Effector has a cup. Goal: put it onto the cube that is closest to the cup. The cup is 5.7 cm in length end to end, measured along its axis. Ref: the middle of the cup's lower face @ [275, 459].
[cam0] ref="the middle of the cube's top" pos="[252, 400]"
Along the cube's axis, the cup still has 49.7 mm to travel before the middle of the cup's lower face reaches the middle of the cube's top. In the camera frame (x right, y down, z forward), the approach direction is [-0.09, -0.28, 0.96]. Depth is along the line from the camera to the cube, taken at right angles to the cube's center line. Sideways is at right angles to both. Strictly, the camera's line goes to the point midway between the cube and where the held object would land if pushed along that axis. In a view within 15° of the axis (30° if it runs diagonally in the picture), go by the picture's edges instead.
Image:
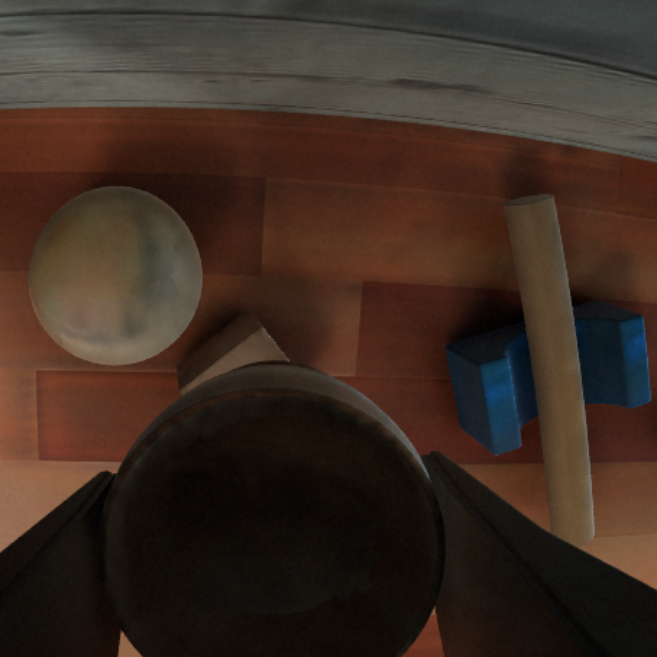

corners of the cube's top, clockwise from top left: [177, 390], [262, 326], [325, 410], [242, 471]
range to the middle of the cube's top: 20.3 cm
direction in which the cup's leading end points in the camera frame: [0.07, -0.17, 0.98]
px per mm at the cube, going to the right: 3.7
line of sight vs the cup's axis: 14°
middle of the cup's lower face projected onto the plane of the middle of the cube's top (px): [248, 395]
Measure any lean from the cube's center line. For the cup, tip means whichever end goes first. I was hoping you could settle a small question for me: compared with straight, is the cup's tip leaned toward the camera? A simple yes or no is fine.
No
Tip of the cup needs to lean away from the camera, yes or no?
No
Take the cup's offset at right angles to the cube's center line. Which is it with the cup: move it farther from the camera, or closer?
Move it farther from the camera, 1.9 mm.
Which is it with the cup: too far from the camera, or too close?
Too close to the camera, 1.9 mm.
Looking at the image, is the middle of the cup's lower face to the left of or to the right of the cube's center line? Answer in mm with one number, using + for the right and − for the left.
-0.5
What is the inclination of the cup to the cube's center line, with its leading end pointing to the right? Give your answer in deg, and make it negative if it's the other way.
+6
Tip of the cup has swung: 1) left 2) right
2
